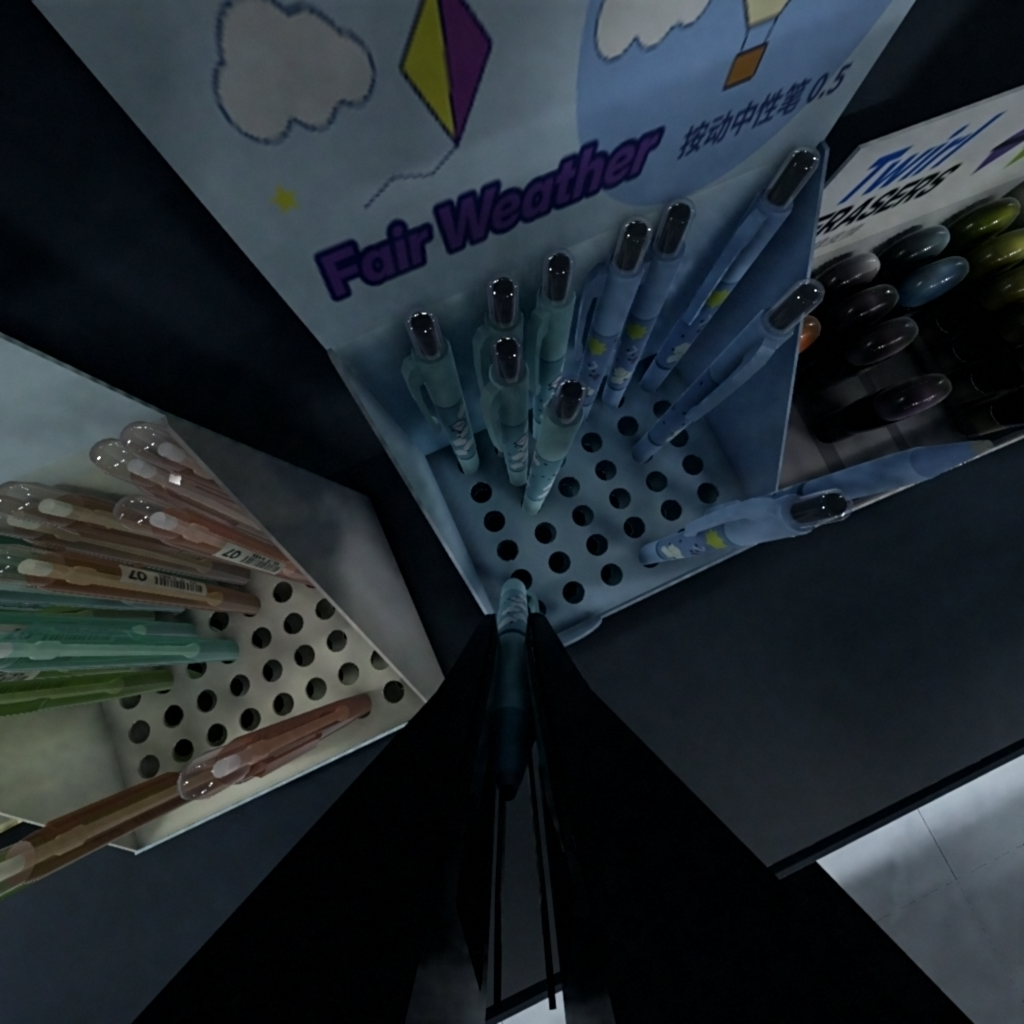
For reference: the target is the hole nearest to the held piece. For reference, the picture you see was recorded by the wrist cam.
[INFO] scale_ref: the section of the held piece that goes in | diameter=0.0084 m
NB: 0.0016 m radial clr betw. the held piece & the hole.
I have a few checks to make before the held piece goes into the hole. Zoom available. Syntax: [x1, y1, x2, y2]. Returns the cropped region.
[450, 520, 550, 620]
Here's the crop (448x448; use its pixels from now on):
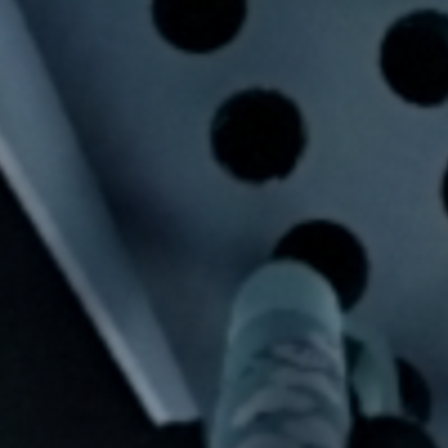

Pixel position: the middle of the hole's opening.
(319, 270)

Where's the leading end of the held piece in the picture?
(286, 291)

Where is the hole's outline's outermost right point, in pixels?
(370, 270)

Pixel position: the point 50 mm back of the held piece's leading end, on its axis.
(282, 407)

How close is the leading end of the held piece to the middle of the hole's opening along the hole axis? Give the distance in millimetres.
Unclear from nearly end-on: probably 0 to 14 mm. A look from the side would help.

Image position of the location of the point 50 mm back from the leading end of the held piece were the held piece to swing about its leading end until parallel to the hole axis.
(279, 340)

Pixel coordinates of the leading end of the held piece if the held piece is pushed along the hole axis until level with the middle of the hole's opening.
(287, 289)

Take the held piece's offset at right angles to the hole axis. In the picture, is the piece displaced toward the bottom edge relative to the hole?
Yes

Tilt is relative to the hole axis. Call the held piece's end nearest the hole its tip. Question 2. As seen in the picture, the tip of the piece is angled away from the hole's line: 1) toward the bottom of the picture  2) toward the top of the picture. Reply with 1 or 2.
2

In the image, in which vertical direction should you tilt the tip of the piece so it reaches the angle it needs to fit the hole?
Down
